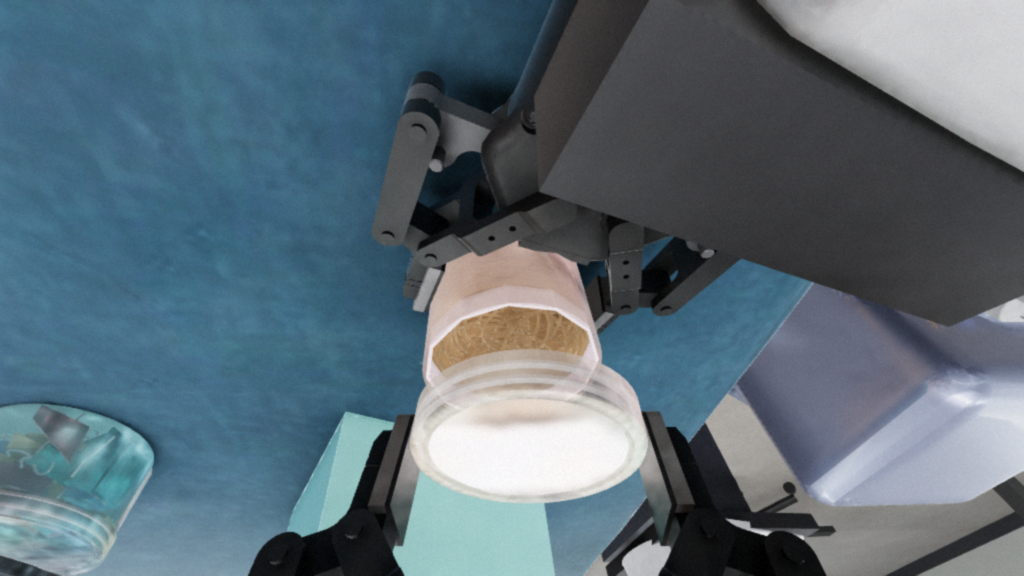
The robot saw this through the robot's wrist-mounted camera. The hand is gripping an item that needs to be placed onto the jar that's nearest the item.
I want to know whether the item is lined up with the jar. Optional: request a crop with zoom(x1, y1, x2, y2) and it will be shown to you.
zoom(350, 170, 750, 570)
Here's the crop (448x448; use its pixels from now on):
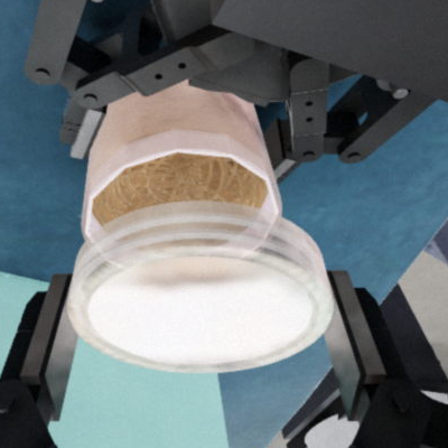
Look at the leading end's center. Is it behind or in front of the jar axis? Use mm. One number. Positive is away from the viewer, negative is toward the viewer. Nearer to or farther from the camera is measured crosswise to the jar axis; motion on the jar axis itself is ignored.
-3.1
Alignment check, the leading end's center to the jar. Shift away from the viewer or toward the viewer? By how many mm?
away, 3.1 mm
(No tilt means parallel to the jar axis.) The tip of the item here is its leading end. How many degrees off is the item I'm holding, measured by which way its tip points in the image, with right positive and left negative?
6°
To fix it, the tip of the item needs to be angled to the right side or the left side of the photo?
It needs to be angled to the left side.
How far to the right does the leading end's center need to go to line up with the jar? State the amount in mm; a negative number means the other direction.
-4.1
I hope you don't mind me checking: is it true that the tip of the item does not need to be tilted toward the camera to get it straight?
Yes
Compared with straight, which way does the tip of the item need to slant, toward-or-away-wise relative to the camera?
Away from the camera
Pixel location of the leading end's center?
[198, 279]
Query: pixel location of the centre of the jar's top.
[179, 222]
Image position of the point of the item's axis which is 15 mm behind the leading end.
[199, 322]
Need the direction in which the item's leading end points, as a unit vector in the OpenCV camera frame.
[0.01, -0.67, 0.74]
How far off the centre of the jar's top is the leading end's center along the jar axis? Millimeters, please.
28.0 mm
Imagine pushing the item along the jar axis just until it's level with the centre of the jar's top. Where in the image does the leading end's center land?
[189, 216]
